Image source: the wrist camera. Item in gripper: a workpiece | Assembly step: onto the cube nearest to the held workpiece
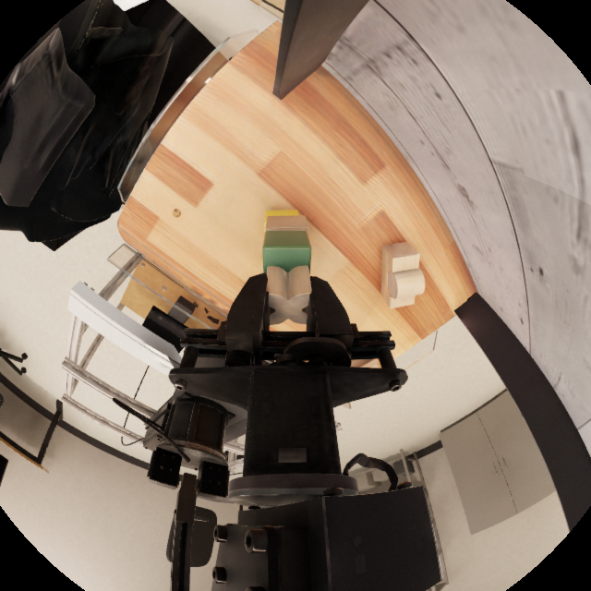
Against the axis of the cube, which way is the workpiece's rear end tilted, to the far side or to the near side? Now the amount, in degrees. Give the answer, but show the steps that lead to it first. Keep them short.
Leading end at (287, 281)
20 mm back along its center line: (288, 304)
If it were straight, that would be at (288, 300)
The difference has a component of 4.0 px to the far side
At about 1.47 px/mm, that's 4.0 / 1.47 = 2.7 mm
Its rear end leans asin(2.7 / 20) = 8° that way, so its leading end points to the near side
Answer: far side, 8°

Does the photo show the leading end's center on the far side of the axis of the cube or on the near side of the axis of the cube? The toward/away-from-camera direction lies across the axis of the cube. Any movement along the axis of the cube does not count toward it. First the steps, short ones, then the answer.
Leading end at (287, 281), cube at (287, 268)
Gap along the axis ≈ 2.5 mm
Pushed straight on, it lands at (287, 279)
Its miss has a component of 10.2 px to the far side
Scale that way ≈ 1.42 px/mm
Offset = 10.2 / 1.42 = 7.2 mm
Answer: far side

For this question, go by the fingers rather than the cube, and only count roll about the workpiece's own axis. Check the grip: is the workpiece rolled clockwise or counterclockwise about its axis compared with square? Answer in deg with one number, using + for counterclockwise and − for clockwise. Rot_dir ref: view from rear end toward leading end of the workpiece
2
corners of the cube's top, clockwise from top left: (262, 247), (312, 246), (309, 288), (264, 289)
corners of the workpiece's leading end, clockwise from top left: (266, 265), (308, 265), (306, 295), (268, 296)
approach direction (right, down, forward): [-0.06, -0.58, 0.82]
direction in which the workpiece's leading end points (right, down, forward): [-0.04, -0.68, 0.73]
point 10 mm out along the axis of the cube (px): (287, 277)
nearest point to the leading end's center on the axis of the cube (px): (287, 271)
